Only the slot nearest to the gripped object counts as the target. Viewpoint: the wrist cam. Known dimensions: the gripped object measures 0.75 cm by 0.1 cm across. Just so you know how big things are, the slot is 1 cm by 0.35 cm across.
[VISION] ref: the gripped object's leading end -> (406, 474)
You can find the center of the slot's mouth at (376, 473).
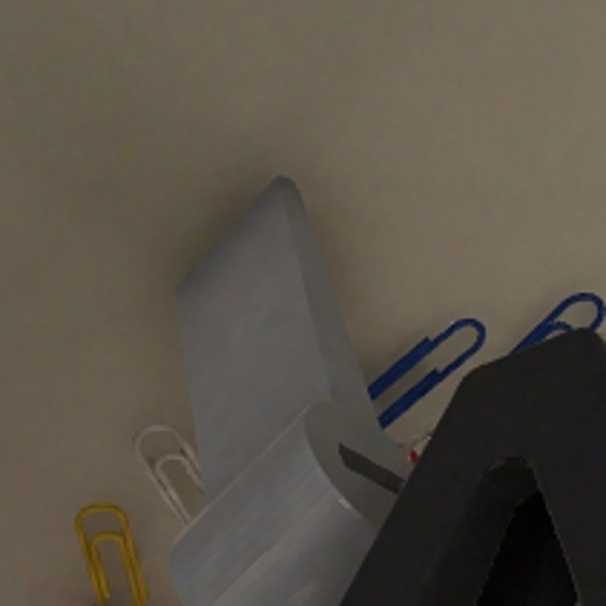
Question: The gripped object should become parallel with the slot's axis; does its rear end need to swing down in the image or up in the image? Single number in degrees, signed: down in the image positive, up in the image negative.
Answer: -12
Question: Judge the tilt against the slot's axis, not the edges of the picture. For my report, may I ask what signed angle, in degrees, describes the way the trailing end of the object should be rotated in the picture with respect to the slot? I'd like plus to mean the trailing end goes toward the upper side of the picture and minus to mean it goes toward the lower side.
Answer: +12°
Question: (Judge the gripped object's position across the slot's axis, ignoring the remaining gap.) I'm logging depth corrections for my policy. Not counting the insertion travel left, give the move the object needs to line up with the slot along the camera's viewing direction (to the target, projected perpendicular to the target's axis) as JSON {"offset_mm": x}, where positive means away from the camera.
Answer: {"offset_mm": -2}
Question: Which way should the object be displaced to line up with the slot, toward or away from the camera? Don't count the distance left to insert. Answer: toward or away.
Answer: toward
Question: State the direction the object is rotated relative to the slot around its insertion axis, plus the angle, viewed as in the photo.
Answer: clockwise, 8°
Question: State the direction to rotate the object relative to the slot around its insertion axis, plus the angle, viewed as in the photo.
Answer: counterclockwise, 8°
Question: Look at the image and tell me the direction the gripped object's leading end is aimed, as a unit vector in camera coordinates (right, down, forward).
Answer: [-0.80, 0.48, 0.36]
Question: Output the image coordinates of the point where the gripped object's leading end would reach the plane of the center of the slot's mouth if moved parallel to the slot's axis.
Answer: (396, 483)
